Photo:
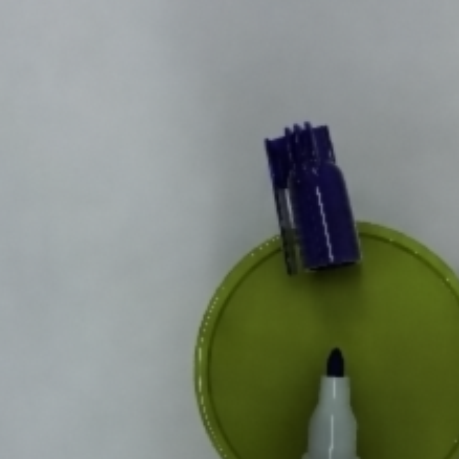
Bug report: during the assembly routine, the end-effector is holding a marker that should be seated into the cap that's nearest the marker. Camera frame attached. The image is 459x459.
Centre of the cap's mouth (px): (333, 266)
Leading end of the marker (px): (336, 347)
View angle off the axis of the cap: 84°
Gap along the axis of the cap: 20.9 mm
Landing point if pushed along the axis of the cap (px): (321, 267)
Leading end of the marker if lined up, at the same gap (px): (347, 345)
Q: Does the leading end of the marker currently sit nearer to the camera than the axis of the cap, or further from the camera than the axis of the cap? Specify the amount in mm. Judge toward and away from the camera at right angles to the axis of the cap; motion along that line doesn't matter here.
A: Can't tell exactly from this view: probably between 5.0 mm nearer and 18.0 mm further. A closer look or another angle would help.
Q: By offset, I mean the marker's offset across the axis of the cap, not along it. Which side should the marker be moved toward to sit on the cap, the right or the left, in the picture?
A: right
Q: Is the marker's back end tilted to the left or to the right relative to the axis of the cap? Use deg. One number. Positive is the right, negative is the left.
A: -12
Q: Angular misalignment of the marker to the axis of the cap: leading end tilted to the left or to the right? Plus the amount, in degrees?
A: Right, 12°
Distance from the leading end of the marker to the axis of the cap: 3.1 mm
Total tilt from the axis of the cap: 12°
